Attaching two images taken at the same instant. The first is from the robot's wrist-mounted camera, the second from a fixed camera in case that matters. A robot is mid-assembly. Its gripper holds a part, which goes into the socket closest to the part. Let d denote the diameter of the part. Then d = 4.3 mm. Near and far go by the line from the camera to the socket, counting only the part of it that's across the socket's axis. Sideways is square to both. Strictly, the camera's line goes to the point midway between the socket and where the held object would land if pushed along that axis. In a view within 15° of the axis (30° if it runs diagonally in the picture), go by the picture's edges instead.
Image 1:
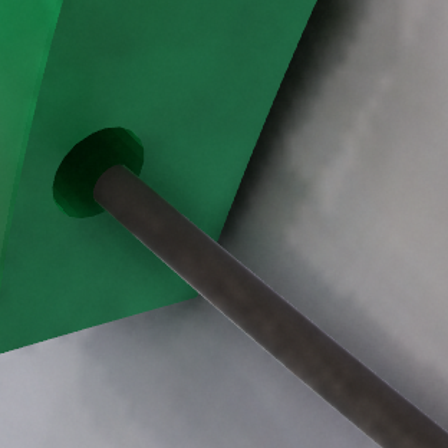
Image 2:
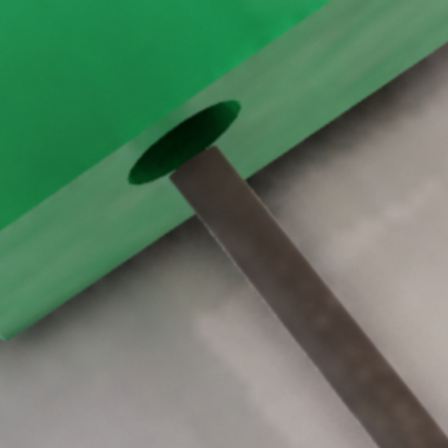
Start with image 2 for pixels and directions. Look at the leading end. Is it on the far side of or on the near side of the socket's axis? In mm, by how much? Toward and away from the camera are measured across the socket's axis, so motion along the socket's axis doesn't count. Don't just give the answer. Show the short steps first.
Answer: Image 2: leading end at (192, 161), socket at (184, 143)
Image 1: leading end at (111, 184), socket at (99, 173)
Let g be the gap along the axis, d the offset away from image 2's camera, and s the offset to the right in image 2
s ≈ -0.4 mm
In image 2 it looks 1.5 mm out along the axis: 0.96 g + 0.27 d = 1.5
In image 1 it looks 0.2 mm across the axis (right is positive): 0.73 d + 0.68 s = 0.2
Solving: g = 1.4 mm, d = 0.6 mm
=> far side, 0.6 mm
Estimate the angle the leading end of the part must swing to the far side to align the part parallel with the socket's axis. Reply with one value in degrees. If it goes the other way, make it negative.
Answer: +8
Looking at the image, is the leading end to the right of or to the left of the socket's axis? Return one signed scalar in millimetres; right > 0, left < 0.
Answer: -0.4
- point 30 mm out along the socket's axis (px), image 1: (303, 387)
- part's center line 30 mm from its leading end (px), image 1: (348, 385)
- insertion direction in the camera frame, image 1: [-0.70, -0.64, 0.33]
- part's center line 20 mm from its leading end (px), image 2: (364, 380)
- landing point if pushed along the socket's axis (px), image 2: (181, 148)
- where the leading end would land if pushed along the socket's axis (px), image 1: (103, 176)
